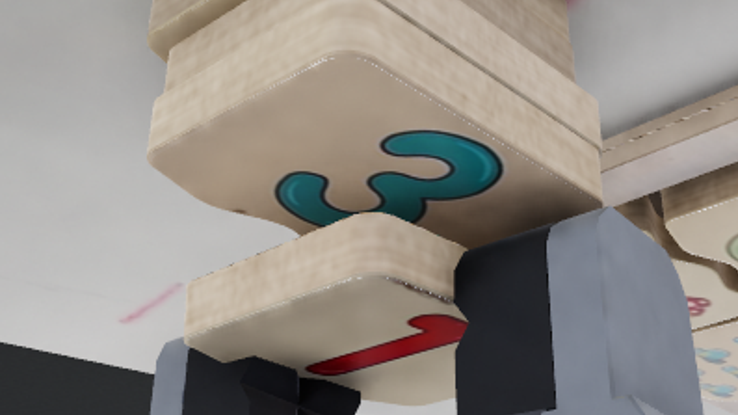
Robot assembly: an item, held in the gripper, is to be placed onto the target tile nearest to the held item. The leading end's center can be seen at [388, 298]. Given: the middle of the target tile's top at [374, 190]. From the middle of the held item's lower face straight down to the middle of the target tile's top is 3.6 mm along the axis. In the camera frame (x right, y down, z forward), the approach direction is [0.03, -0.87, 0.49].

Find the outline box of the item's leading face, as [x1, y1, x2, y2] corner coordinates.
[164, 205, 600, 363]
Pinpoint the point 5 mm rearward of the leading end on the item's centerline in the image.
[390, 345]
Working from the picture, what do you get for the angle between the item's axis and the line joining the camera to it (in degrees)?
70 degrees
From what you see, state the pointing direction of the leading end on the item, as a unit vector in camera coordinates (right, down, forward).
[-0.02, -0.89, 0.46]
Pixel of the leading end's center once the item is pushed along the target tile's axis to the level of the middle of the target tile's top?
[388, 266]
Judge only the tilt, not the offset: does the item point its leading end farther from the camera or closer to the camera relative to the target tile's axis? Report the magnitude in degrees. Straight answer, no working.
Closer, 2 degrees
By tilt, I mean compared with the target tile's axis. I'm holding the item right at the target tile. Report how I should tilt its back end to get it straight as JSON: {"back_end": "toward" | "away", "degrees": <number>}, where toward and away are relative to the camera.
{"back_end": "toward", "degrees": 2}
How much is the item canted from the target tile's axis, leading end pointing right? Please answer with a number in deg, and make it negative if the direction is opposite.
-3
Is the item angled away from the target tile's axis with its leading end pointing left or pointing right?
Left
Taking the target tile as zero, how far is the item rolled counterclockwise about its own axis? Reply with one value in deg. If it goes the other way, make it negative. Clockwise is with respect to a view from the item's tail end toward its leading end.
-1
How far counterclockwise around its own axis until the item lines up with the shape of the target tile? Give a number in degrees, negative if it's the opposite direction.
+1
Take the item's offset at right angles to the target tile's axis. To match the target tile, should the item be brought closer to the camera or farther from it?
Closer
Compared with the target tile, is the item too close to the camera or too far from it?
Too far
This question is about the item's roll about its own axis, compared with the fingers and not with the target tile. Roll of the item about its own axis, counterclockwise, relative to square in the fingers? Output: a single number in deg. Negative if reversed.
+5
